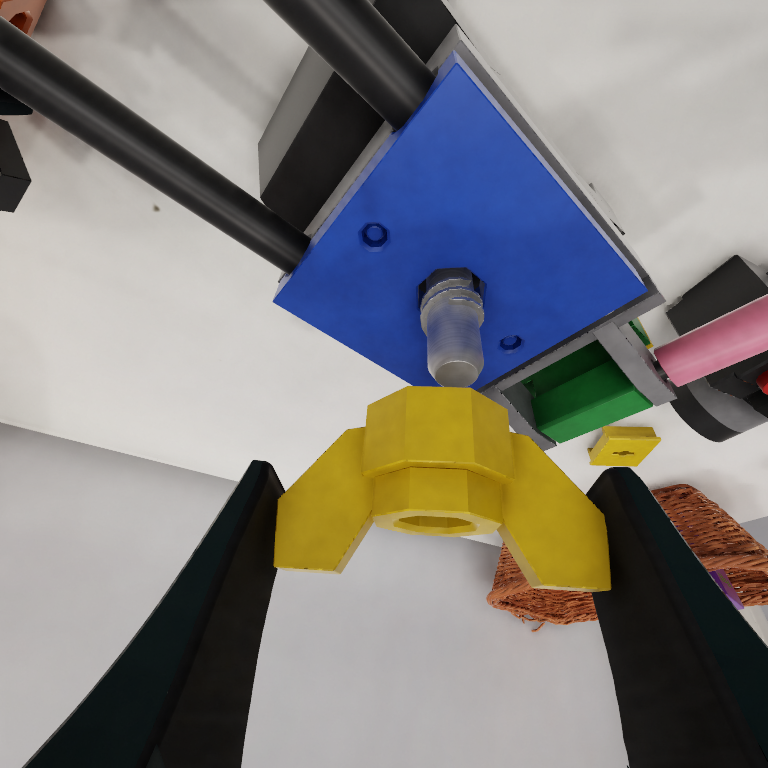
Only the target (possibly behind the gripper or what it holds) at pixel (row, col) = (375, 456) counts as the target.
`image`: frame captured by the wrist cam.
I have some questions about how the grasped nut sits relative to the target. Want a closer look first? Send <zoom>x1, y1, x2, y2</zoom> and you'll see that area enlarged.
<zoom>270, 330, 600, 660</zoom>
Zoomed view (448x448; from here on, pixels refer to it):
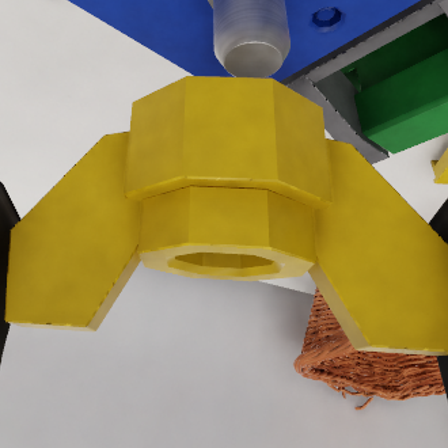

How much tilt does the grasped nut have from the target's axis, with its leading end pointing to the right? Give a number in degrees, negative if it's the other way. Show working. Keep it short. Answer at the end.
Leading end at [224, 118]
30 mm back along its center line: [223, 284]
If it were straight, that would be at [228, 277]
The difference has a component of 6.1 px to the left
At about 6.29 px/mm, that's 6.1 / 6.29 = 1.0 mm
Its tail end leans asin(1.0 / 30) = 2° that way, so its leading end points to the right
=> +2

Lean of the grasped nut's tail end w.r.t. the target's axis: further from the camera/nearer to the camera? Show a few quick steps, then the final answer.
If it were straight, the grasped nut would be seen about 55° from end-on
It's seen about 64° from end-on
Its tail end leans 64 - 55 = 9° further from the camera, so its leading end points nearer to the camera
=> further

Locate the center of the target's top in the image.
[253, 62]

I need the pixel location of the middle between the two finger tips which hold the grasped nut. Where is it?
[223, 206]

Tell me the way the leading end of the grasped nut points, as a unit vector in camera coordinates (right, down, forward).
[0.07, -0.86, 0.50]

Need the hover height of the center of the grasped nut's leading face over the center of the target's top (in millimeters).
14.0 mm

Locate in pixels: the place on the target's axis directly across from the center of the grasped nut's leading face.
[257, 118]

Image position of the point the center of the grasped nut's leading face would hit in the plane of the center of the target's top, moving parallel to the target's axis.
[222, 63]
